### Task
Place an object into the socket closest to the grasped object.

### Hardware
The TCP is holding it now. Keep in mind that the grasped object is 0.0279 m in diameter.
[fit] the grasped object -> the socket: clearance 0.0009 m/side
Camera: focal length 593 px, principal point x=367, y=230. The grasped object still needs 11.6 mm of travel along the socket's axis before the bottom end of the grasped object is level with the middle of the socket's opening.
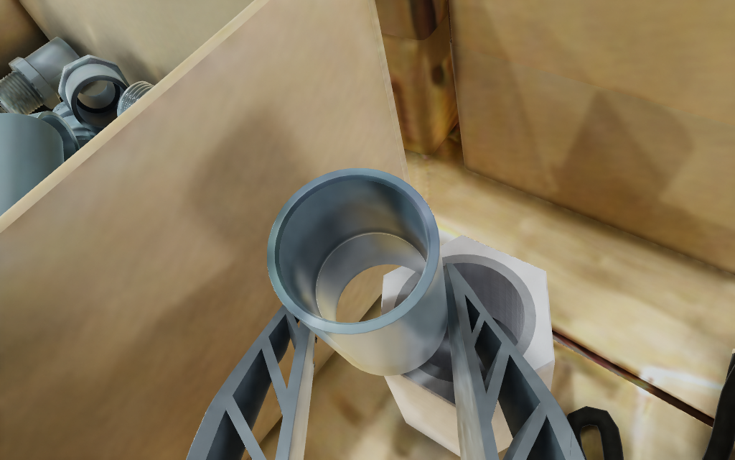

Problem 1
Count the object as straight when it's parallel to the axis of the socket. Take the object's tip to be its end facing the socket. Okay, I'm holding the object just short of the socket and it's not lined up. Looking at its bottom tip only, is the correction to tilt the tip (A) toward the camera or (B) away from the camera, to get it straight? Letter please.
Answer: A
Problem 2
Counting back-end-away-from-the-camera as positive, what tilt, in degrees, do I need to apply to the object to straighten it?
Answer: 13.8 degrees
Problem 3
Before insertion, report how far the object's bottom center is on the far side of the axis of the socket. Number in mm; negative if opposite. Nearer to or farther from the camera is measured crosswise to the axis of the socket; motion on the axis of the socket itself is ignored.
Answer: -1.2
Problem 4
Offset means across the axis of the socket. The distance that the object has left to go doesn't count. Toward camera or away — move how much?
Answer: 1.2 mm away from the camera.
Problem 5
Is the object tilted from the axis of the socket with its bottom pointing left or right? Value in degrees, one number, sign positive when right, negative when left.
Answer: 0.0
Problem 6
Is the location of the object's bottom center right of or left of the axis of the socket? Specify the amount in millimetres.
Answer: 17.5 mm left
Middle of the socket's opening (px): x=462, y=314
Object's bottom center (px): x=387, y=314
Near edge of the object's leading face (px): x=401, y=374
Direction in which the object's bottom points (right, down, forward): [0.15, 0.36, 0.92]
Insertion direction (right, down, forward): [0.20, 0.56, 0.80]
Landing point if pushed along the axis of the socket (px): x=395, y=335
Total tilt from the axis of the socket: 13.8 deg
